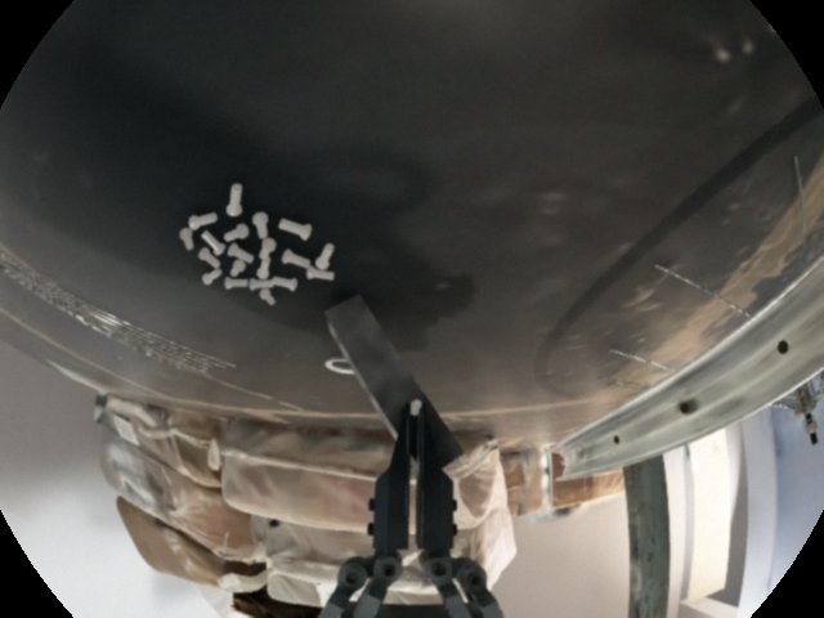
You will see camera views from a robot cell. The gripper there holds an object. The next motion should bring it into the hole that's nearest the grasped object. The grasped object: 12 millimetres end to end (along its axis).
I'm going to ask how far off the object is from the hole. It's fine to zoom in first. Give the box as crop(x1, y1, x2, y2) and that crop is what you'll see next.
crop(330, 360, 460, 490)
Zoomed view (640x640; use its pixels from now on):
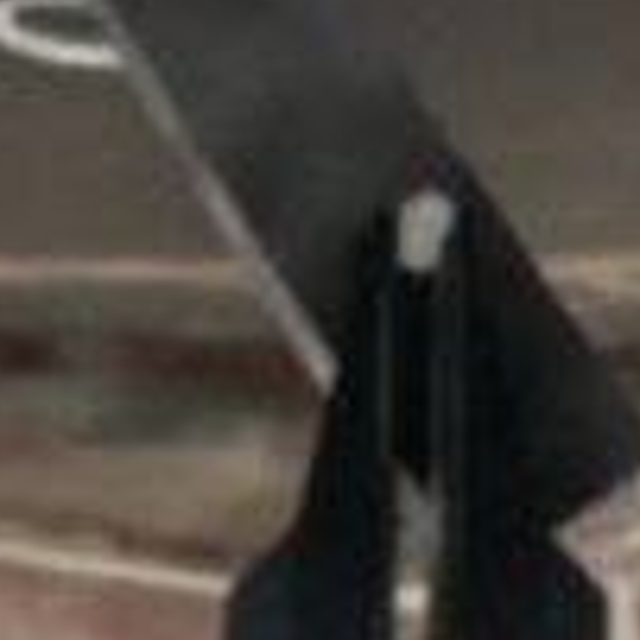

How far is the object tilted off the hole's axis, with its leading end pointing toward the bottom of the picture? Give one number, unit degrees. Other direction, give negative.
-0.5

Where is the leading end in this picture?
[416, 238]

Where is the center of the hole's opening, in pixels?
[383, 257]

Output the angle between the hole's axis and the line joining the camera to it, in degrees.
10.7

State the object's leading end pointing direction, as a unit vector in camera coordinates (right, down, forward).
[-0.09, 0.46, 0.88]

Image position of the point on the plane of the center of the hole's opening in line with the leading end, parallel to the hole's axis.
[411, 246]

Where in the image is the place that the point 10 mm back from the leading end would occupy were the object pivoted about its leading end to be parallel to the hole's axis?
[430, 217]
